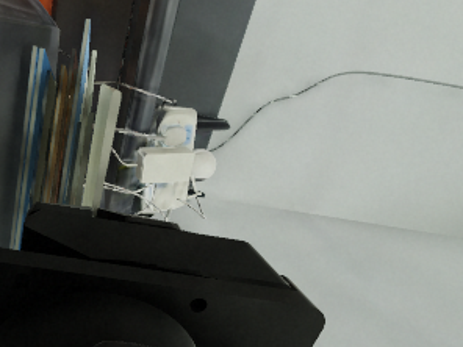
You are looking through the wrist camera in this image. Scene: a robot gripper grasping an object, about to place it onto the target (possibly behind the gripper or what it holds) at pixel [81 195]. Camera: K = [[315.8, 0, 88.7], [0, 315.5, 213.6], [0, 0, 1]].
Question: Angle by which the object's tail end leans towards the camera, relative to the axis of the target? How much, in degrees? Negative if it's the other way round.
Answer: -1

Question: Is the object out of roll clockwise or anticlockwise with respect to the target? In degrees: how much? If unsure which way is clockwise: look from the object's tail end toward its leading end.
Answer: 17° anticlockwise

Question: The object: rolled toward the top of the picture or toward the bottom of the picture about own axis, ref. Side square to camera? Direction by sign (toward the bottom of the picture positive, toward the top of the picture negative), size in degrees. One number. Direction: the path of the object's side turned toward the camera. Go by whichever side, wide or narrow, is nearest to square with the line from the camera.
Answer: +16
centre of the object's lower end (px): [89, 175]
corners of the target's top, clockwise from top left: [96, 112], [69, 284], [74, 239], [89, 142]
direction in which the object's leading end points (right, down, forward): [-0.99, -0.15, -0.05]
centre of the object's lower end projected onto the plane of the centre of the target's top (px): [85, 174]
